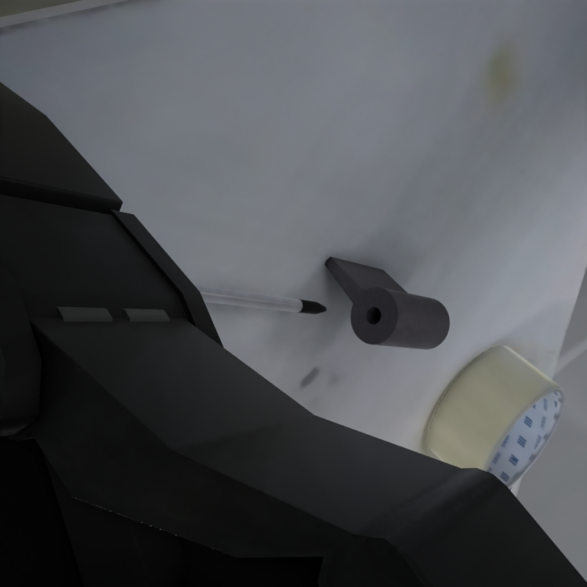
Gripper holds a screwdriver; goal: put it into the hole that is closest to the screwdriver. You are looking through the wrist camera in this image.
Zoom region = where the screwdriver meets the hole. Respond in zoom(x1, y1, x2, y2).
zoom(220, 190, 410, 380)
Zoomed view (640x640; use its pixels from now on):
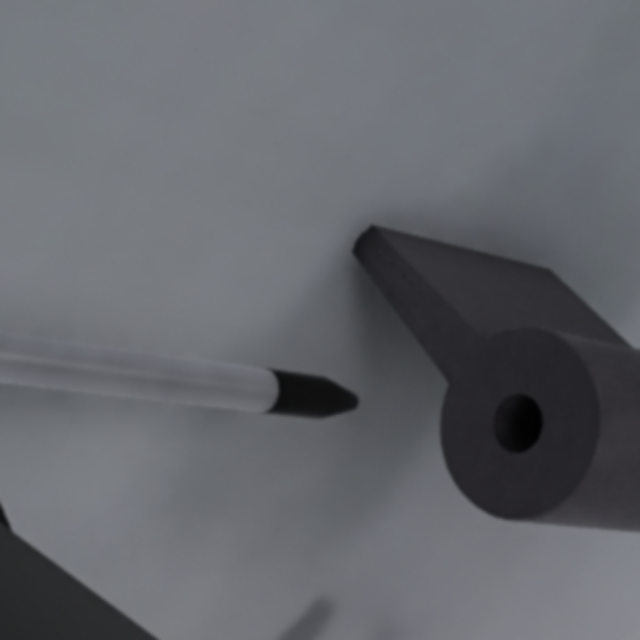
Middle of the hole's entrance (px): [517, 423]
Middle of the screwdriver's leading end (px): [354, 402]
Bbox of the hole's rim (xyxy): [493, 394, 542, 452]
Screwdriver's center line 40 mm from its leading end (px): [82, 366]
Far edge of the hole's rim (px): [493, 419]
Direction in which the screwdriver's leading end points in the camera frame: [0.65, 0.10, 0.75]
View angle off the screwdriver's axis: 38°
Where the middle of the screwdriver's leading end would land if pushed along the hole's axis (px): [473, 419]
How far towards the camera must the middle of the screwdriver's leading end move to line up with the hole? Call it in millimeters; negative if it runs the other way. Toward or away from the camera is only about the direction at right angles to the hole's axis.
6.0
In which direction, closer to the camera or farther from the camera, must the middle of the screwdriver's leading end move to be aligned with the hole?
Closer
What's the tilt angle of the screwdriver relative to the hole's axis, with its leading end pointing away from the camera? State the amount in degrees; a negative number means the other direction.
1
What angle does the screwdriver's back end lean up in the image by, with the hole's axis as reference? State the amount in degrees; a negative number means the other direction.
-1
